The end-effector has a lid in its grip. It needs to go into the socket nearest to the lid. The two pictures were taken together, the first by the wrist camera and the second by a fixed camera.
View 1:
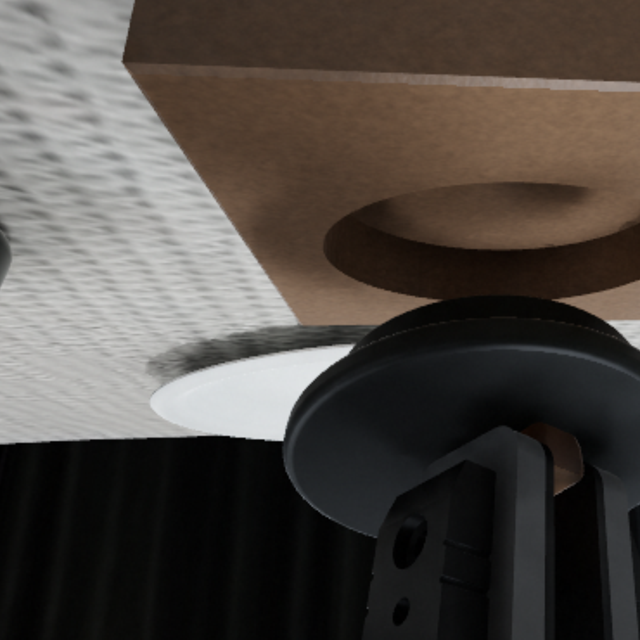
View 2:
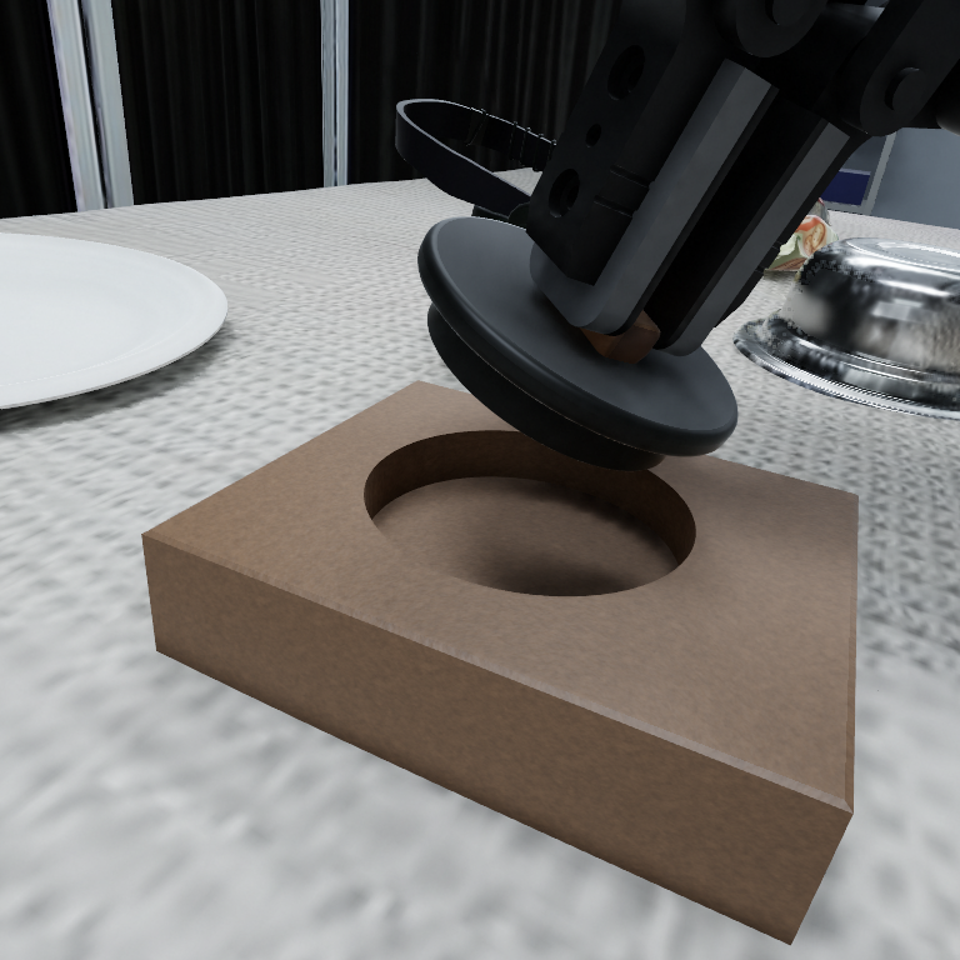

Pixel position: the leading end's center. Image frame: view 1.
(492, 390)
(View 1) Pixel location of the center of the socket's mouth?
(509, 254)
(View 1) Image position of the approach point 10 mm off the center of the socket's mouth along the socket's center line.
(509, 310)
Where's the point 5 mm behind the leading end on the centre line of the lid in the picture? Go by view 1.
(492, 418)
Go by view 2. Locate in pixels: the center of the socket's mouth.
(529, 497)
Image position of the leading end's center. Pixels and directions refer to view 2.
(551, 375)
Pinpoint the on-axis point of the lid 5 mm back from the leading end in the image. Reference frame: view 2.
(566, 352)
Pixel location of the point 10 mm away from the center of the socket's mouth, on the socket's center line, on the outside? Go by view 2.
(536, 448)
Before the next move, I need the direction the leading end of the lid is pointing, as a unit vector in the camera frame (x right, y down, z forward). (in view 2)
[-0.46, 0.70, 0.54]
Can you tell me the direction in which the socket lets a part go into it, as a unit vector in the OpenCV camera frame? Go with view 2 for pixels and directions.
[-0.10, 0.88, 0.46]
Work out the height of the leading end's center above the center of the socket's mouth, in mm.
23.1 mm
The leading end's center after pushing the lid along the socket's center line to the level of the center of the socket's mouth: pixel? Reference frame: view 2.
(534, 491)
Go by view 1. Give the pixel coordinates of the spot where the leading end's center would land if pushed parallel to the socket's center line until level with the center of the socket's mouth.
(492, 254)
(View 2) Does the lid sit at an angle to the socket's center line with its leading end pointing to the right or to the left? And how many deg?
Left, 23°
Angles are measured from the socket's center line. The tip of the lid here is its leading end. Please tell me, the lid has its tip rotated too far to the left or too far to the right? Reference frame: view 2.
Too far to the left.
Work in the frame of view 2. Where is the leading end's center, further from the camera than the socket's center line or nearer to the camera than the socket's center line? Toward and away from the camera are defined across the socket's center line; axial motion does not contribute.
Further
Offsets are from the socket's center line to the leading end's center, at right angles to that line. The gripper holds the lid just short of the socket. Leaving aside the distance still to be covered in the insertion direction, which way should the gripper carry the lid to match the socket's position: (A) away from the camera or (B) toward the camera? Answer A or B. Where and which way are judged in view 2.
B
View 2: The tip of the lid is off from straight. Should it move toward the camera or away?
toward
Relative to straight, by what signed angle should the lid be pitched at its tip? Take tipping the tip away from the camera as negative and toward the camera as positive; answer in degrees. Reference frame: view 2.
+7°
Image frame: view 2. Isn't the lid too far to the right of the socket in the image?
Yes
